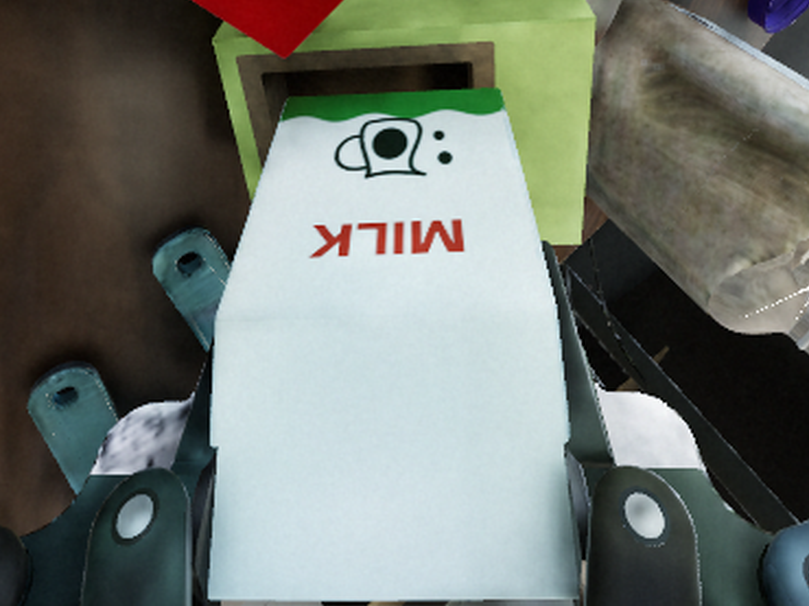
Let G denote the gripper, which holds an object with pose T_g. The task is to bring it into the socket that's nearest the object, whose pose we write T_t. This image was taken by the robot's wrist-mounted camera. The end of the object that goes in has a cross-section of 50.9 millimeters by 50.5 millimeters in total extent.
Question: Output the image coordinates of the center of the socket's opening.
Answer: [375, 152]

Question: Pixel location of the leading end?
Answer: [400, 173]

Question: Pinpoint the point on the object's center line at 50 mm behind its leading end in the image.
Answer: [395, 386]

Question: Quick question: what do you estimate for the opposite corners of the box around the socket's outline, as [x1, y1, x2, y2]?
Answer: [260, 61, 477, 229]

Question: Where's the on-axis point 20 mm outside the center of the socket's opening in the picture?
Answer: [370, 210]

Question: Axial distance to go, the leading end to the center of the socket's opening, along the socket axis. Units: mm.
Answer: 9.9 mm

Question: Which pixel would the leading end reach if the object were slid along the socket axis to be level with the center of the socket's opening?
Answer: [400, 146]

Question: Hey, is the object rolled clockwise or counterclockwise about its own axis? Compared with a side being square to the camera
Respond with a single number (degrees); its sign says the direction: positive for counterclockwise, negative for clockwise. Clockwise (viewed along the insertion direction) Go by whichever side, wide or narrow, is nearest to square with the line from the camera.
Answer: 5

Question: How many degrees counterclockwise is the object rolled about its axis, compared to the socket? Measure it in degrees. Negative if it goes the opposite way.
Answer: 0

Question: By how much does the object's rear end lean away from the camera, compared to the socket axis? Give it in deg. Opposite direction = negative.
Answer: 1

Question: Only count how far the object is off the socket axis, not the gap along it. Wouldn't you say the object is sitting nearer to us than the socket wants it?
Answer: Yes

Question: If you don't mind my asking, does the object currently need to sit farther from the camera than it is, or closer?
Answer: farther
